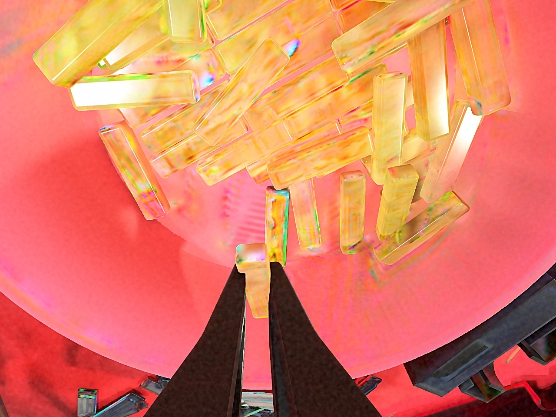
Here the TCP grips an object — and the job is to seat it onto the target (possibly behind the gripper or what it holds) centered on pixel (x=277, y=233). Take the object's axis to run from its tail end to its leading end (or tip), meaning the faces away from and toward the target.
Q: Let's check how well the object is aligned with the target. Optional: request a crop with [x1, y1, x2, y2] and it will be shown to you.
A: [120, 130, 340, 350]
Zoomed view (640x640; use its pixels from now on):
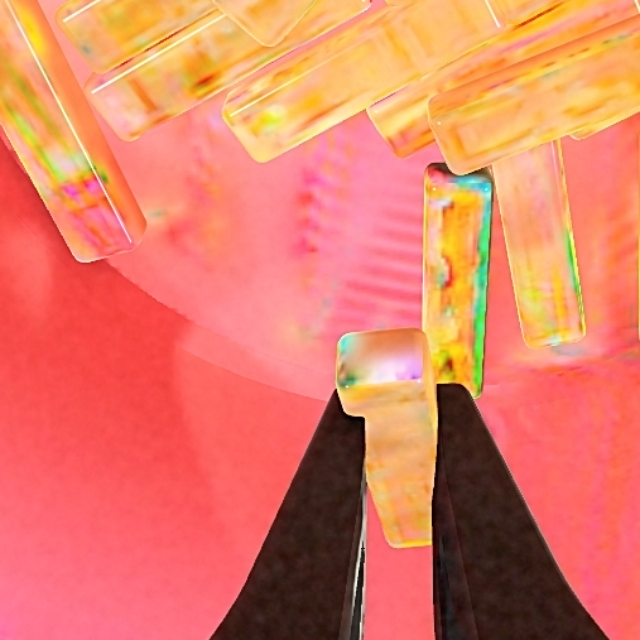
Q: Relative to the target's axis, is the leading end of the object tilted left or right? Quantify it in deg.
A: Right, 1°
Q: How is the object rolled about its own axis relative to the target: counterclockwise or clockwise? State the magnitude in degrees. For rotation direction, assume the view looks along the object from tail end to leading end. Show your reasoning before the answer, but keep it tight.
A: Across its leading end, its midline runs from (364,424) to (443,417)
Matched to the target, that would run from (363,422) to (443,420)
So it's rolled about 8° counterclockwise
Answer: Counterclockwise, 8°
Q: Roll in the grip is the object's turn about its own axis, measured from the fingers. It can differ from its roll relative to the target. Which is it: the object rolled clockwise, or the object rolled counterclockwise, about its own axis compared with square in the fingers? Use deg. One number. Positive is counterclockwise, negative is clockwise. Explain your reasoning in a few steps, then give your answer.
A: Across its leading end, its midline runs from (364,424) to (443,417)
Square in the fingers, that would run from (363,421) to (443,420)
So it's rolled about 9° counterclockwise
Answer: 9
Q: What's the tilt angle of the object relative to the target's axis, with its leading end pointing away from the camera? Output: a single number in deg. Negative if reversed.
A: -18
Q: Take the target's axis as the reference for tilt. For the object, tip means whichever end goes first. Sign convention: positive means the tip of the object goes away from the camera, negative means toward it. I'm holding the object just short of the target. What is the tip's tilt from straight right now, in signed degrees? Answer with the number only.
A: -18
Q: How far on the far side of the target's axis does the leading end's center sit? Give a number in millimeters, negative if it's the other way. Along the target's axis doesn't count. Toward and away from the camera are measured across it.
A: -0.5
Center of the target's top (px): (456,299)
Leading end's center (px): (403,421)
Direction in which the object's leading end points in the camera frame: [-0.06, -0.72, 0.69]
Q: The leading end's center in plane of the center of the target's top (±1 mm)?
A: No
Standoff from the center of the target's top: 25.1 mm
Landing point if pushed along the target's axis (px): (400,301)
